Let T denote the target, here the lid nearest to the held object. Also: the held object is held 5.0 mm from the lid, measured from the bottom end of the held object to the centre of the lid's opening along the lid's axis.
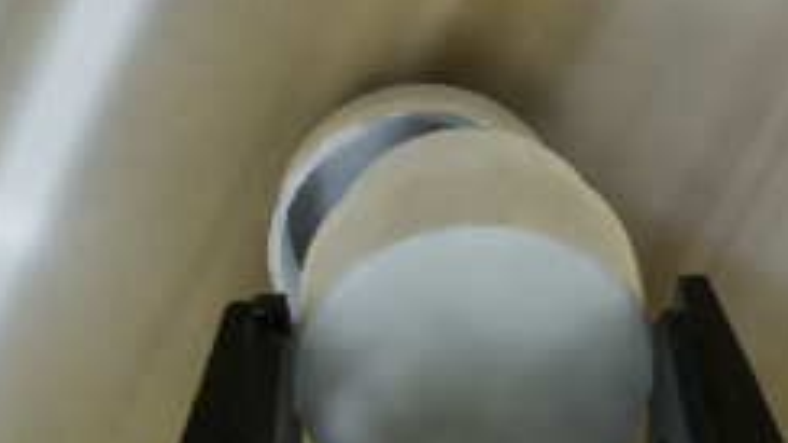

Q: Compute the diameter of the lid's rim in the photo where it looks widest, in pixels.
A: 282 px

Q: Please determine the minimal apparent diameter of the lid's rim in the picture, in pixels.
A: 255 px

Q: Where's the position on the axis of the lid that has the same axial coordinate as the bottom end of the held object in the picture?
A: (422, 274)

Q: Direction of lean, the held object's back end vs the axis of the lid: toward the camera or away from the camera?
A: Away

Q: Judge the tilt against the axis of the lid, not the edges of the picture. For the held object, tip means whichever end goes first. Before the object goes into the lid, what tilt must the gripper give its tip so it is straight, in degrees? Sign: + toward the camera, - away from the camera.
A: -7°

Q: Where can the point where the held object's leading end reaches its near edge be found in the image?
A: (466, 127)

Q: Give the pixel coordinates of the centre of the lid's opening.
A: (422, 255)

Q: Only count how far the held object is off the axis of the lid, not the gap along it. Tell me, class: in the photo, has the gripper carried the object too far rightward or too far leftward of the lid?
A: It has carried it too far rightward.

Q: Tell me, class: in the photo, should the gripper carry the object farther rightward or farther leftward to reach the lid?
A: It should carry it farther leftward.

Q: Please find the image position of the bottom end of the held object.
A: (468, 248)

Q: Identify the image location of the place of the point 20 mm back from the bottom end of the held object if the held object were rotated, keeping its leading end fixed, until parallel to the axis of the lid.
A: (474, 335)

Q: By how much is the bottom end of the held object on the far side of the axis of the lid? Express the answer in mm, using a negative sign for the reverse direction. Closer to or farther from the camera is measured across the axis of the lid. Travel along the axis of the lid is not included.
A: -3

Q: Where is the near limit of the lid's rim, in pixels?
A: (418, 122)

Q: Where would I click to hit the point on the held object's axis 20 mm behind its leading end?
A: (474, 358)

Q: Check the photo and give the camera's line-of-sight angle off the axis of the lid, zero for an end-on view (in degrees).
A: 24 degrees

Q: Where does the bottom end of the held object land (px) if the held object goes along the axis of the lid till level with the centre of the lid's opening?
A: (467, 230)
